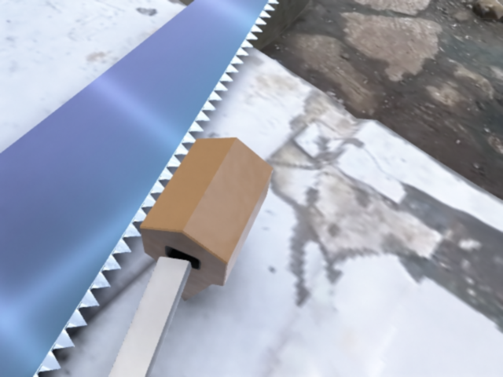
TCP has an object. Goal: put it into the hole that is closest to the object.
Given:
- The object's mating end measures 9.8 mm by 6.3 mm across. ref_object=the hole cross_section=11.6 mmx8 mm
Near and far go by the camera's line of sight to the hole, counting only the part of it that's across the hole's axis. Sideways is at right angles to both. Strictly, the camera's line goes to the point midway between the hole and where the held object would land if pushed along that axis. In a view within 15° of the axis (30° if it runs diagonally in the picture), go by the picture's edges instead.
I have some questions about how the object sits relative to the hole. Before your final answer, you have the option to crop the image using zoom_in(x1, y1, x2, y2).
zoom_in(70, 180, 250, 360)
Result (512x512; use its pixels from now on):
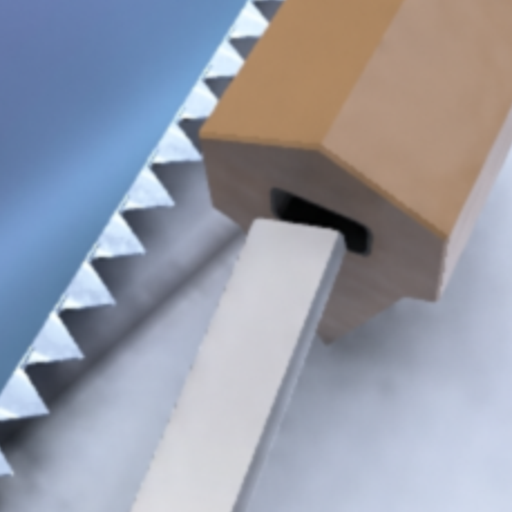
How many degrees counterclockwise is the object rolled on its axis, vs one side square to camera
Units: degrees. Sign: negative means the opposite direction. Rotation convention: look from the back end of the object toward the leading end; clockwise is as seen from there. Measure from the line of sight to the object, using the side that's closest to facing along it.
17
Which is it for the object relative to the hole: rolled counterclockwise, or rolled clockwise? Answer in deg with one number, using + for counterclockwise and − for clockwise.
6
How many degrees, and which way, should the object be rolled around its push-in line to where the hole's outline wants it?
6° clockwise.
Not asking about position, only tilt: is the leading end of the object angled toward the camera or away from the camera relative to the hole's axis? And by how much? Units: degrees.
Toward, 1°
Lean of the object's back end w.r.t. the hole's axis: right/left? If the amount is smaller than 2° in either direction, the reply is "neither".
Right
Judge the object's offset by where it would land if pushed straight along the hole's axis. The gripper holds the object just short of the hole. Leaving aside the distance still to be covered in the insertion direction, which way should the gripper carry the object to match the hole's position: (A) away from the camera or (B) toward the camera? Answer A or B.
A
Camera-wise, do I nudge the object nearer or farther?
farther
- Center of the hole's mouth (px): (321, 222)
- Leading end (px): (302, 231)
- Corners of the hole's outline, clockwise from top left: (273, 186), (368, 227), (367, 257), (276, 218)
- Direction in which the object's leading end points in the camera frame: [0.26, -0.80, 0.54]
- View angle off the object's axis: 69°
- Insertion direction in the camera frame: [0.37, -0.74, 0.56]
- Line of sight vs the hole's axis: 68°
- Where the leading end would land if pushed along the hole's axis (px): (321, 197)
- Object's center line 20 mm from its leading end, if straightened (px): (206, 402)
